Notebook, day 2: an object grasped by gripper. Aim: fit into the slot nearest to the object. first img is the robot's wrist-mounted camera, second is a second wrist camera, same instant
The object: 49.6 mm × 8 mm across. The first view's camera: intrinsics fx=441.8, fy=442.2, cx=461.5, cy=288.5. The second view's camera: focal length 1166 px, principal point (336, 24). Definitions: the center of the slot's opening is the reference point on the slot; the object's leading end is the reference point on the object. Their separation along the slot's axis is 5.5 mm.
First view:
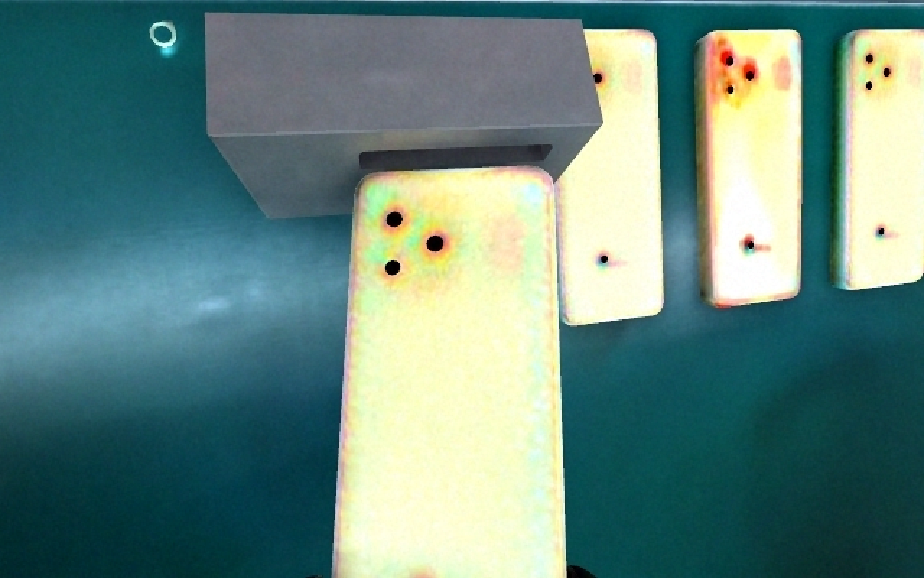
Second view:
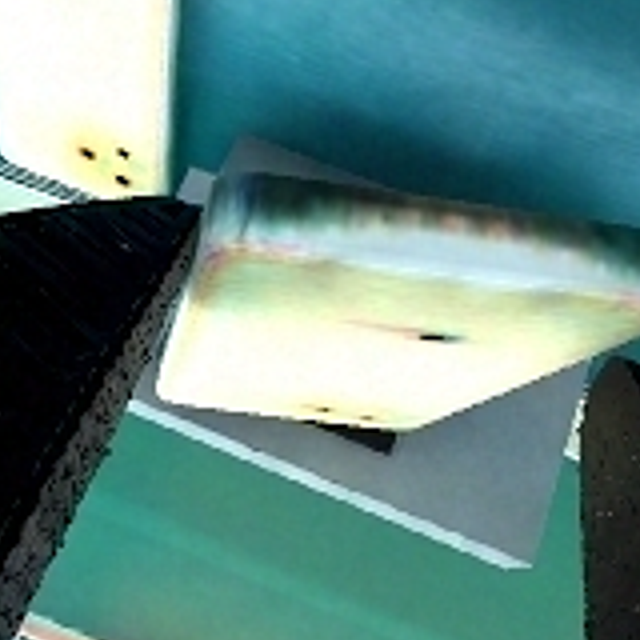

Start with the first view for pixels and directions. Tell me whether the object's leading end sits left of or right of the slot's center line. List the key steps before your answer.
Leading end at (453, 173), slot at (458, 156)
Gap along the axis ≈ 5.5 mm
Pushed straight in, it lands at (450, 153)
Its miss has a component of 6.8 px left
Scale that way ≈ 3.87 px/mm
Offset = 6.8 / 3.87 = 1.8 mm
=> Left

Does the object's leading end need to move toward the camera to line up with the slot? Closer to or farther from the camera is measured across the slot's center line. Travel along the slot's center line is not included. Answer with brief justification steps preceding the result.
Leading end at (453, 173), slot at (458, 156)
Gap along the axis ≈ 5.5 mm
Pushed straight in, it lands at (450, 153)
Its miss has a component of 4.4 px toward the camera
Scale that way ≈ 1.91 px/mm
Offset = 4.4 / 1.91 = 2.3 mm
=> No

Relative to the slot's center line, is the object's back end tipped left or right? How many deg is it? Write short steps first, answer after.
Leading end at (453, 173)
50 mm back along its center line: (450, 374)
If it were straight, that would be at (481, 372)
The difference has a component of 30.7 px left
At about 4.31 px/mm, that's 30.7 / 4.31 = 7.1 mm
Its back end leans asin(7.1 / 50) = 8° that way, so its leading end points right
=> Left, 8 deg

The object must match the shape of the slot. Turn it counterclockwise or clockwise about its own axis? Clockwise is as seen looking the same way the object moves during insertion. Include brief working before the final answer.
Across its leading end, its midline runs from (366, 176) to (544, 169)
Matched to the slot, that would run from (362, 165) to (539, 180)
So it's rolled about 16° counterclockwise
=> Clockwise

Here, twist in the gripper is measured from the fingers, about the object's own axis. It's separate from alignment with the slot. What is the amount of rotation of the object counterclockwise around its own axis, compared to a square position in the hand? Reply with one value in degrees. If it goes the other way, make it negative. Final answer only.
12
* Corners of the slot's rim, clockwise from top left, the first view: (358, 151), (555, 144), (543, 160), (360, 169)
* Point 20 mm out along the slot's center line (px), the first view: (468, 229)
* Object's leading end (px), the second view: (287, 395)
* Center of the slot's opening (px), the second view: (280, 386)
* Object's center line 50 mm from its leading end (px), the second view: (333, 355)
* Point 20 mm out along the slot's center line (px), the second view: (280, 369)
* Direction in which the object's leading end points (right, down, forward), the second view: [-0.18, 0.41, 0.90]
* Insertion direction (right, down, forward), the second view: [-0.04, 0.43, 0.90]
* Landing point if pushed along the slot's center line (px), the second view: (287, 400)

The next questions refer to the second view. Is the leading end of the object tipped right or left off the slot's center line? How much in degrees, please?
Left, 8 deg

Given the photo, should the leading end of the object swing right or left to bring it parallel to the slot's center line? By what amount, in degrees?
Right, 8 deg
